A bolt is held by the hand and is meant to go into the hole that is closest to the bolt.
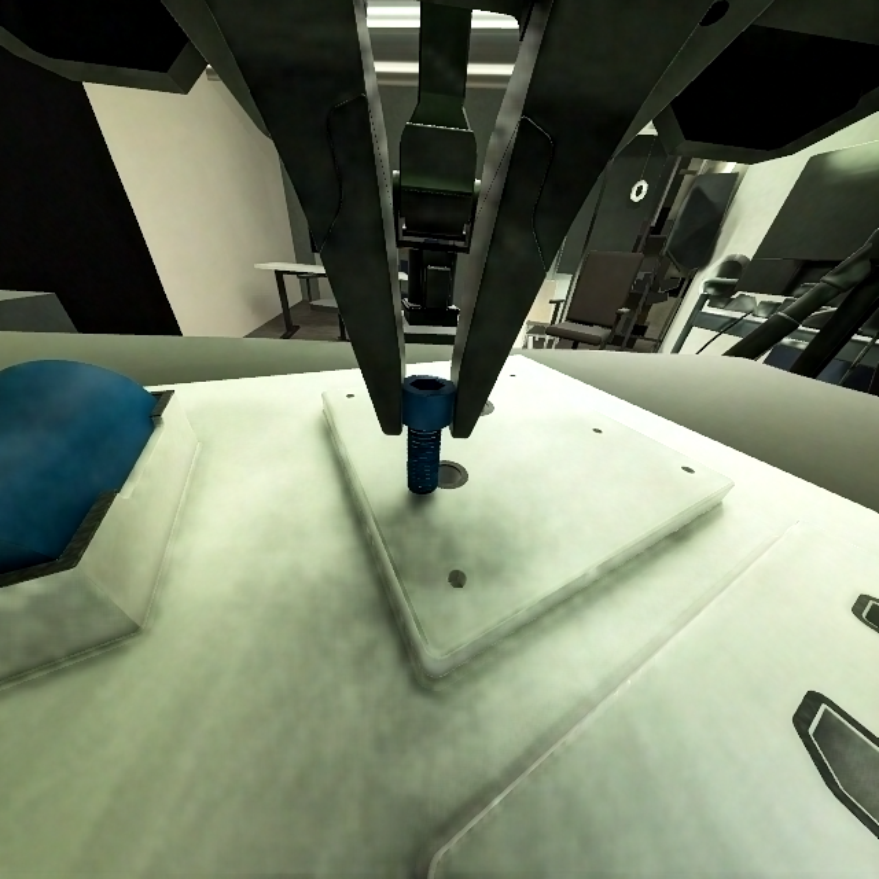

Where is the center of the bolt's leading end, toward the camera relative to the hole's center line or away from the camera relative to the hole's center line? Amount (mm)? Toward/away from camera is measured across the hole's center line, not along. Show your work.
Leading end at (422, 485), hole at (446, 473)
Gap along the axis ≈ 0.7 mm
Pushed straight in, it lands at (422, 487)
Its miss has a component of 15.7 px toward the camera
Scale that way ≈ 2.35 px/mm
Offset = 15.7 / 2.35 = 6.7 mm
=> 6.7 mm toward
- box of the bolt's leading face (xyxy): [407, 475, 437, 496]
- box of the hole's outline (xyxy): [431, 464, 461, 483]
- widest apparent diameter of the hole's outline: 30 px
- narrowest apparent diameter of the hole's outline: 19 px
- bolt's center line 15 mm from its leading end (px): (425, 438)
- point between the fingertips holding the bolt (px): (430, 430)
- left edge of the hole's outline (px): (431, 472)
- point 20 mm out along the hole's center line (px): (453, 412)
